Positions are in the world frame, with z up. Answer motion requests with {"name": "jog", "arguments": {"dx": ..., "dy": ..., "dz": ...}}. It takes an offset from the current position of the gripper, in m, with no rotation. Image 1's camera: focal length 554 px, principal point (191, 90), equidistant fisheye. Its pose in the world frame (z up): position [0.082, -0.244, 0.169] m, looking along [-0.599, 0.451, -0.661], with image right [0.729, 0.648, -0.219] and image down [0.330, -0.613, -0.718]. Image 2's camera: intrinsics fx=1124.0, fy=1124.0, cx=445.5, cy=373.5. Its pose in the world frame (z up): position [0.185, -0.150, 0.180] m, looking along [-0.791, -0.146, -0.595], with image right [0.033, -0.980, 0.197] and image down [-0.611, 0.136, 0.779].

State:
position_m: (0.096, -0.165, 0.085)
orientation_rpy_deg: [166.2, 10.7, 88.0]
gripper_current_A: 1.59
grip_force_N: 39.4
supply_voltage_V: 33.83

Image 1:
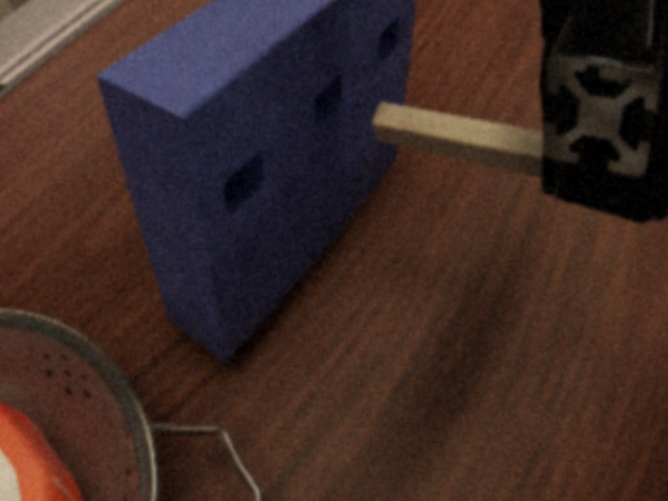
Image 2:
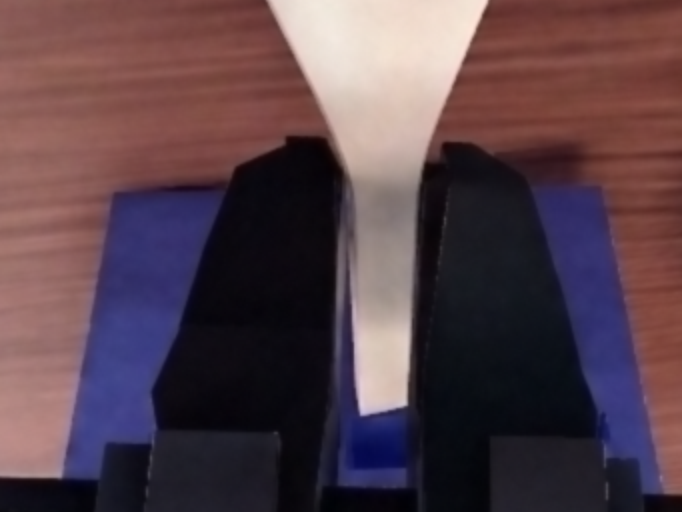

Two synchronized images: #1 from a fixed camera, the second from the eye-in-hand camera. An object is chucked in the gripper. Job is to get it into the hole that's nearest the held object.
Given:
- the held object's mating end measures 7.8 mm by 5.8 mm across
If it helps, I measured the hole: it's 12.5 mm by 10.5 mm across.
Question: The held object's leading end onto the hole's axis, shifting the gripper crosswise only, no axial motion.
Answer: {"name": "jog", "arguments": {"dx": 0.000, "dy": 0.000, "dz": 0.000}}
